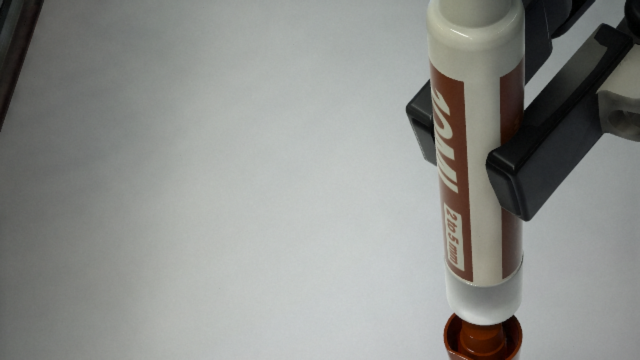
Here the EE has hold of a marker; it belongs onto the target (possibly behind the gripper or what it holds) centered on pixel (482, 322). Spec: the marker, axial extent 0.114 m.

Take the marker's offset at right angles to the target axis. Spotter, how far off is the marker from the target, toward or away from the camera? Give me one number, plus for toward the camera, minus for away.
-6 mm

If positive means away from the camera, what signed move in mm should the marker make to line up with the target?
-6 mm

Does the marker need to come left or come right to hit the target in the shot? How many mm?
Left, 1 mm
